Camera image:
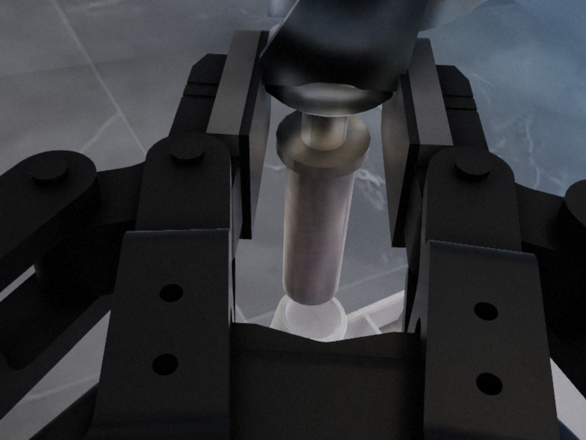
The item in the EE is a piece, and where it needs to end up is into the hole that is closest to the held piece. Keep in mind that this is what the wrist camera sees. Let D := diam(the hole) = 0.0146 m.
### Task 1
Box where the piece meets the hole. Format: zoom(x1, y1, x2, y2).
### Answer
zoom(190, 140, 480, 430)
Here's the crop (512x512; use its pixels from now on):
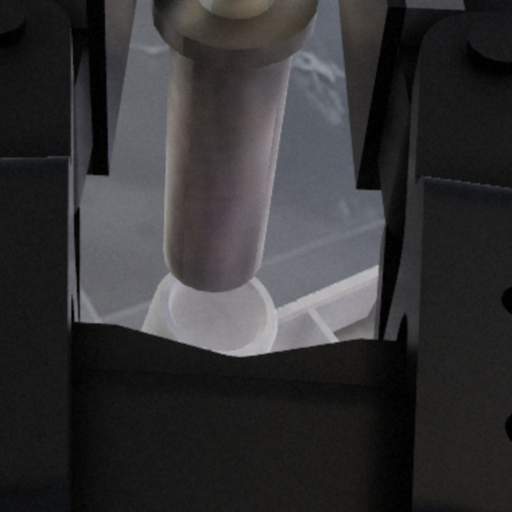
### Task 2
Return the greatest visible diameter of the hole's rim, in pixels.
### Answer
97 px
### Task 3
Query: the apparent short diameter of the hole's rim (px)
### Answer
77 px
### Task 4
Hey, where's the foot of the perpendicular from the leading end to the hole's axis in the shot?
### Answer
x=238, y=258
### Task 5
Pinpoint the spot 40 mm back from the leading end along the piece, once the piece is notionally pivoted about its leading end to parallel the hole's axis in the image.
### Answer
x=287, y=68
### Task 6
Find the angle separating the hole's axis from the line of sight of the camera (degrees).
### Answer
38 deg
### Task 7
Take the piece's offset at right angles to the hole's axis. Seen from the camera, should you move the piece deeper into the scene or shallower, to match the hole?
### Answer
Deeper
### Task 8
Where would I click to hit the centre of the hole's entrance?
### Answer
x=218, y=307
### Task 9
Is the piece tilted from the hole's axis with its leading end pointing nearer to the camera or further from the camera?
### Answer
further
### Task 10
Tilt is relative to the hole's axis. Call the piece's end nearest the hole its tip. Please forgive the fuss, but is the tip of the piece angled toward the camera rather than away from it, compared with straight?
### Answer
No
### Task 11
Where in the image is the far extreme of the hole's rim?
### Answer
x=231, y=272
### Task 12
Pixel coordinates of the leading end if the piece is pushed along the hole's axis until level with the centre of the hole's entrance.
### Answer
x=193, y=310
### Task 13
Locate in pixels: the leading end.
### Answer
x=212, y=260
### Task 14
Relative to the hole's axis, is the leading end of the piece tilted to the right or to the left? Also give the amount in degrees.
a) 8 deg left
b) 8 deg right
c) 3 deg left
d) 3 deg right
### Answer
b
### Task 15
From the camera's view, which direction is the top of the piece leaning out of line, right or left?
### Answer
Left
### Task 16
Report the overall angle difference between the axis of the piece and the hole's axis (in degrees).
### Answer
10 deg
